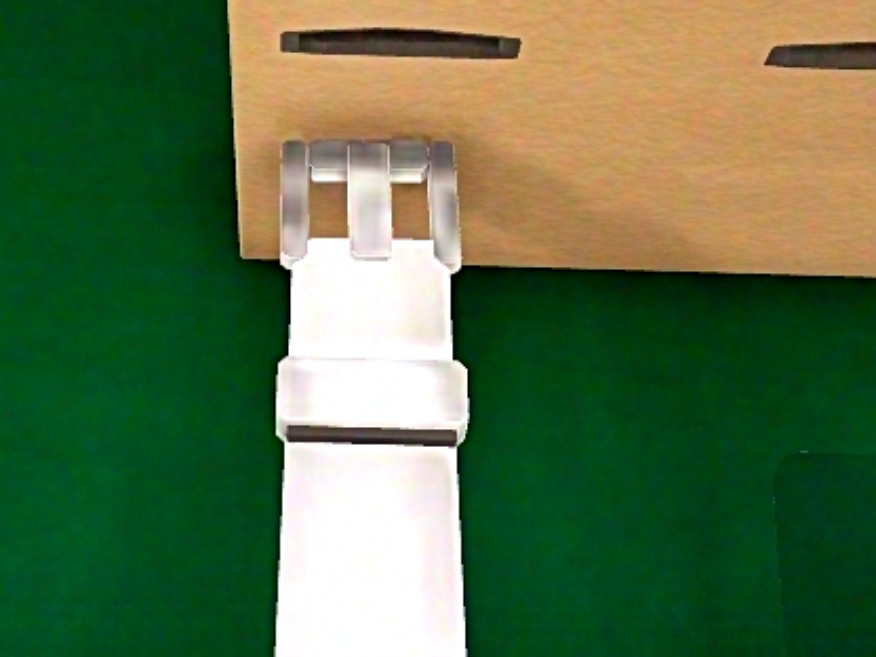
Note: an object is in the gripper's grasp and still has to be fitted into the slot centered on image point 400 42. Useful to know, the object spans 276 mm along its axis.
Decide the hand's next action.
Swing the object's tail end 10 degrees away from the viewer, pivoting on its leading end. Shift the object 3.5 mm to the right and 18.6 mm toward the viewer. Then slide it straight in.
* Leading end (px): (368, 140)
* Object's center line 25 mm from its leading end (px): (365, 315)
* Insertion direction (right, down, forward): [0.03, -0.92, 0.39]
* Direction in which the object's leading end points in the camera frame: [0.04, -0.84, 0.55]
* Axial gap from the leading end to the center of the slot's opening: 1.8 mm
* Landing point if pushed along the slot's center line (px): (369, 127)
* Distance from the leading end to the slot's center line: 18.9 mm
